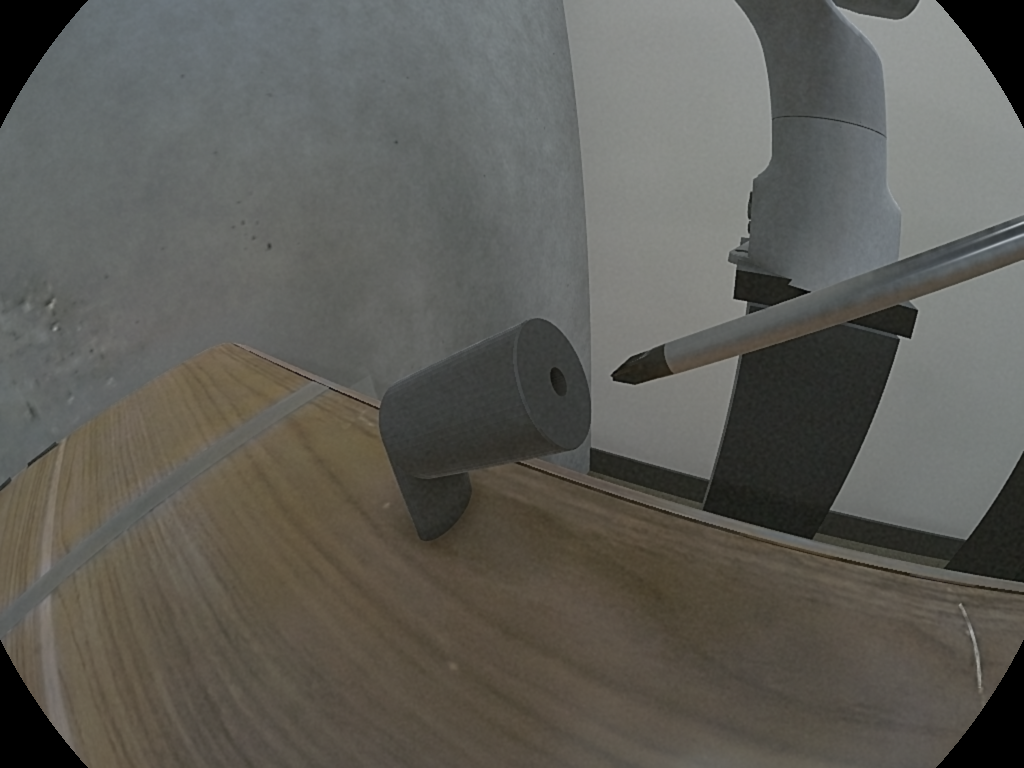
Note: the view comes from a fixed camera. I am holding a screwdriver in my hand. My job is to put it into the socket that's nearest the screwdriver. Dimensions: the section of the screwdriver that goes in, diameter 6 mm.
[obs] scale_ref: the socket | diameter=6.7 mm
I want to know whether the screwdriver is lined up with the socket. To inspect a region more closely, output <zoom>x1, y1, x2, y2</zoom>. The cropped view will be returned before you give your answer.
<zoom>490, 270, 750, 530</zoom>
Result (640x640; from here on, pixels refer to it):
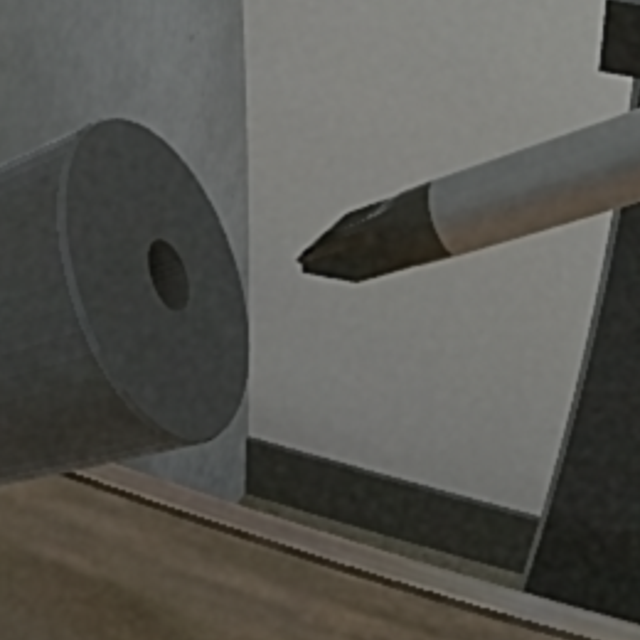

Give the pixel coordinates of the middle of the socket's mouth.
x=169, y=275

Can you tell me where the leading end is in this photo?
x=302, y=262

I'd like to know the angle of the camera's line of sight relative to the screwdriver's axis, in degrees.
57

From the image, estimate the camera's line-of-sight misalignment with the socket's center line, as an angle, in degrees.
62

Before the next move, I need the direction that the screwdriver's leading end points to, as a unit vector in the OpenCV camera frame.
[-0.63, 0.23, 0.74]

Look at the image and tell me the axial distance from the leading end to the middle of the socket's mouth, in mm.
11.9

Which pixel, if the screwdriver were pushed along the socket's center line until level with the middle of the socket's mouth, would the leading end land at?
x=182, y=301

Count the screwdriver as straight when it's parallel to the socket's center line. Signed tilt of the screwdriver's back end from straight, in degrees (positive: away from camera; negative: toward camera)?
-13°

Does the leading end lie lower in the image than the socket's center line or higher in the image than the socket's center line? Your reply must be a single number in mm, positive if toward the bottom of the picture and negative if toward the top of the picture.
2.5

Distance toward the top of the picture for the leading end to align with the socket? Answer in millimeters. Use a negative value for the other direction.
2.5

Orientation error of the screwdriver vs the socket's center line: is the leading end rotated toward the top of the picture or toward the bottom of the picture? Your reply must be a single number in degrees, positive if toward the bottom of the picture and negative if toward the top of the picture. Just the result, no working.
0

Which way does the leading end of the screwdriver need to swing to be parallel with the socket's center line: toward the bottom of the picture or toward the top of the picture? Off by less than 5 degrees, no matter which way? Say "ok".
ok

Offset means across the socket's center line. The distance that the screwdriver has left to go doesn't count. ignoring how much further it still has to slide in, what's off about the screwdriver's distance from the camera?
it's too far

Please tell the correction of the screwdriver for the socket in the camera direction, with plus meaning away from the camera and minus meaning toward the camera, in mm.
-0.8 mm
